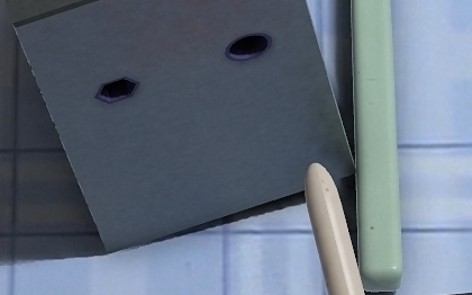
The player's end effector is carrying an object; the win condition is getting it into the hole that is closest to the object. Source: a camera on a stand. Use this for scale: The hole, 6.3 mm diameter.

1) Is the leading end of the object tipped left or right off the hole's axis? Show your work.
Leading end at (313, 163)
10 mm back along its center line: (328, 223)
If it were straight, that would be at (331, 217)
The difference has a component of 4.7 px left
At about 6.55 px/mm, that's 4.7 / 6.55 = 0.7 mm
Its rear end leans asin(0.7 / 10) = 4° that way, so its leading end points right
So: Right

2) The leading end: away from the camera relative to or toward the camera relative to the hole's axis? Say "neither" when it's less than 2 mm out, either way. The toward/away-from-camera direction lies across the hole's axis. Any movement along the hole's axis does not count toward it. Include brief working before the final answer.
Leading end at (313, 163), hole at (248, 47)
Gap along the axis ≈ 23.5 mm
Pushed straight in, it lands at (271, 38)
Its miss has a component of 1.1 px toward the camera
Scale that way ≈ 3.28 px/mm
Offset = 1.1 / 3.28 = 0.3 mm
So: neither

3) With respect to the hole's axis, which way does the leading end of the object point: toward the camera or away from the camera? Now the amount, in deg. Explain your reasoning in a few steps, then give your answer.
If it were straight, the object would be seen about 61° from end-on
It's seen about 73° from end-on
Its rear end leans 73 - 61 = 12° away from the camera, so its leading end points toward the camera
So: Toward, 12 deg

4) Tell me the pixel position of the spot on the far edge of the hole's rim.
(251, 57)

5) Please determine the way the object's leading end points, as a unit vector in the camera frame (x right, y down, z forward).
[-0.22, -0.91, 0.35]

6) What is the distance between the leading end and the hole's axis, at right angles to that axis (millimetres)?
3.9 mm
